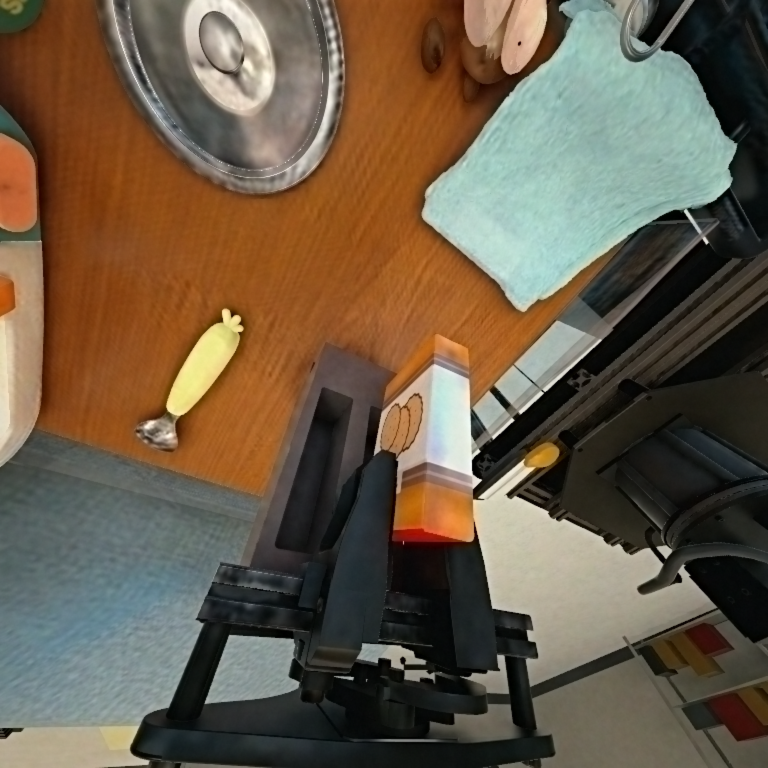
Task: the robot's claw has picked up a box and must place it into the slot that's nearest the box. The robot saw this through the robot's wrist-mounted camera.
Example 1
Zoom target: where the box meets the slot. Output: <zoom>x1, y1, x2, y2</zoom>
<zoom>280, 350, 580, 650</zoom>
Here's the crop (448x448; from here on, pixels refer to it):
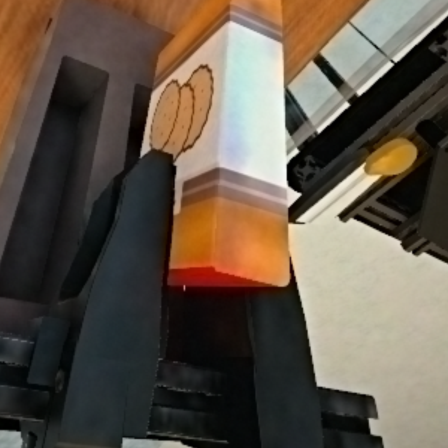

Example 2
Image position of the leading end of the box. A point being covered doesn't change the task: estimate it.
x=164, y=153

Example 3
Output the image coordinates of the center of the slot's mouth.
x=148, y=182

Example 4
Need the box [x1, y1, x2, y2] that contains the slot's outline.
[104, 82, 176, 325]

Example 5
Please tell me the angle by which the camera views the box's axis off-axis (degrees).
30.0

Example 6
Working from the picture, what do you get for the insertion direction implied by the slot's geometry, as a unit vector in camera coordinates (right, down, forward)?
[-0.48, 0.56, 0.67]

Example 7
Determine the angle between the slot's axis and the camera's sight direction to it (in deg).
34.7

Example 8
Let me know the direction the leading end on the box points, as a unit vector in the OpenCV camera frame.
[-0.41, 0.46, 0.78]

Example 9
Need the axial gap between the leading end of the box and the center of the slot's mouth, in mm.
6.6

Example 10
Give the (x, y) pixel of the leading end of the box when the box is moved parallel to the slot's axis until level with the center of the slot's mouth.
x=155, y=160

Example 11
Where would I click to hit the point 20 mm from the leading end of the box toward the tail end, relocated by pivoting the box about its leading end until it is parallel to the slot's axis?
x=199, y=125

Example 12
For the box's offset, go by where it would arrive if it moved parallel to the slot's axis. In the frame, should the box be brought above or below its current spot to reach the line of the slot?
Below

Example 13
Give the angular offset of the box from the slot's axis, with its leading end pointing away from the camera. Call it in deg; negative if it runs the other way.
9.0

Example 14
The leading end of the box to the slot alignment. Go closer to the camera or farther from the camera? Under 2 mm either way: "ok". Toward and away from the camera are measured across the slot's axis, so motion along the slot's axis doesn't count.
closer

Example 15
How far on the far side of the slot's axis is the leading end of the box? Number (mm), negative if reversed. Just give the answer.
7.1

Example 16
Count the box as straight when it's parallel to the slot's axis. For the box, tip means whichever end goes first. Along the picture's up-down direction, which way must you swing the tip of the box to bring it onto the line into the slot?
Downward

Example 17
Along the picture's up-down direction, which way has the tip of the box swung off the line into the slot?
Upward
